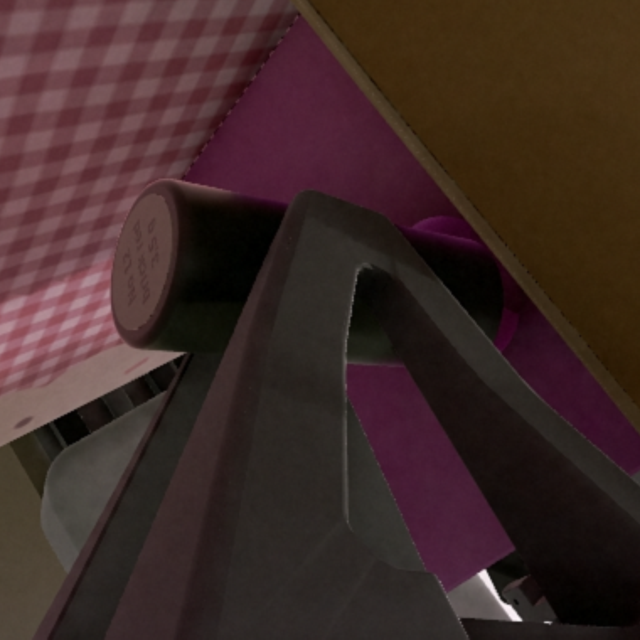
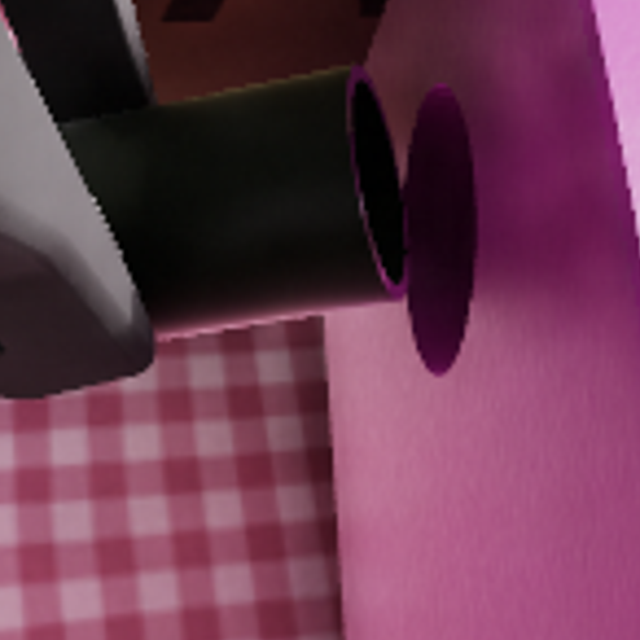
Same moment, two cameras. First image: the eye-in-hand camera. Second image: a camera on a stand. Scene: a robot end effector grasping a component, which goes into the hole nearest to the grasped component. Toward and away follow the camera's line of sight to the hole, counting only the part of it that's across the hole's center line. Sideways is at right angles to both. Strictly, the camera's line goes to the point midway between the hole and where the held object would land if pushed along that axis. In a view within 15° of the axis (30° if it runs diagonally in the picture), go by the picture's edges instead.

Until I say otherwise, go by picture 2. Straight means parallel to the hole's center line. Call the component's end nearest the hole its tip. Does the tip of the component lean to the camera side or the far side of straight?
It leans to the camera side, by 23.3°.
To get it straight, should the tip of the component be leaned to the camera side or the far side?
Lean it 23.3° to the far side.
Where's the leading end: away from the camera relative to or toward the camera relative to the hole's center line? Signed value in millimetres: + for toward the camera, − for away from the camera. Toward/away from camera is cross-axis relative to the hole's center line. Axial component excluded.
1
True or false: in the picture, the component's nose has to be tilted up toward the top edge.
False
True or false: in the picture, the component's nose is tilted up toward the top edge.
True
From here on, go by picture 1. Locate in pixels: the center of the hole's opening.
(451, 291)
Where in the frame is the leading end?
(456, 303)
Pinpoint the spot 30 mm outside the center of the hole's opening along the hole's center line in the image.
(340, 348)
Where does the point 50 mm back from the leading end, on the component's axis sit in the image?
(166, 264)
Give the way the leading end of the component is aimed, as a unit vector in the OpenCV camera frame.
[0.75, 0.21, 0.63]
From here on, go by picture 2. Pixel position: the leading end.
(380, 181)
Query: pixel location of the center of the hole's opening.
(435, 228)
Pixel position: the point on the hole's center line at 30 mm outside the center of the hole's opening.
(97, 222)
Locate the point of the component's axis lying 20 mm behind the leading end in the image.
(169, 219)
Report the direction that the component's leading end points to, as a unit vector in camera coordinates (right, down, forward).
[0.96, -0.19, -0.23]
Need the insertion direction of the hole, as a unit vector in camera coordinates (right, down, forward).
[0.99, 0.03, 0.16]
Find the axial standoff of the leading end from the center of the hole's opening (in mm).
5 mm
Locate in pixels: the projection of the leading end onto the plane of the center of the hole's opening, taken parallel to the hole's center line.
(439, 182)
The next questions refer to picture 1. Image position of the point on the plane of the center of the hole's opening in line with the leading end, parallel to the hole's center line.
(473, 294)
